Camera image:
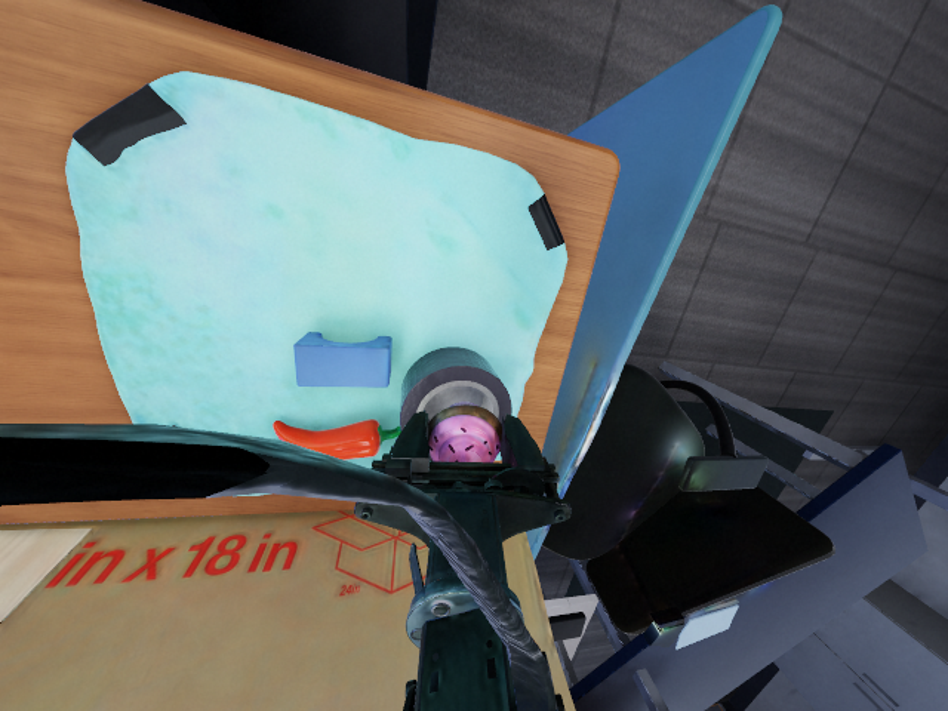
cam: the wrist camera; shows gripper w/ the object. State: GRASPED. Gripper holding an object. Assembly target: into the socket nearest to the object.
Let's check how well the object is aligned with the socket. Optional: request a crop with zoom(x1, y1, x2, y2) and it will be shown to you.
zoom(400, 340, 560, 500)
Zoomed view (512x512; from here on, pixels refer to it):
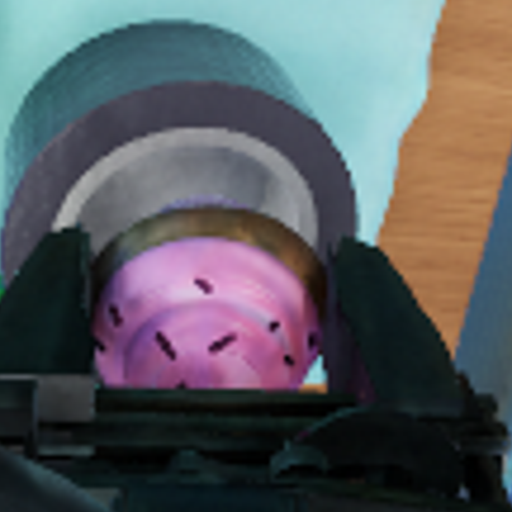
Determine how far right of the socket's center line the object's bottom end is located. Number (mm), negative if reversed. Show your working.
Leading end at (204, 250), socket at (186, 248)
Gap along the axis ≈ 2.6 mm
Pushed straight in, it lands at (202, 244)
Its miss has a component of 16.8 px right
Scale that way ≈ 4.38 px/mm
Offset = 16.8 / 4.38 = 3.8 mm
Answer: 3.8
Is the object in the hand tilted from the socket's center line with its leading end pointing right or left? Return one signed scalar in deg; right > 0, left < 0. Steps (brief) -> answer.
Leading end at (204, 250)
30 mm back along its center line: (206, 336)
If it were straight, that would be at (230, 334)
The difference has a component of 24.0 px left
At about 5.07 px/mm, that's 24.0 / 5.07 = 4.7 mm
Its back end leans asin(4.7 / 30) = 9° that way, so its leading end points right
Answer: 9
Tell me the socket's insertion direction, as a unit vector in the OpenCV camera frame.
[-0.20, -0.36, 0.91]
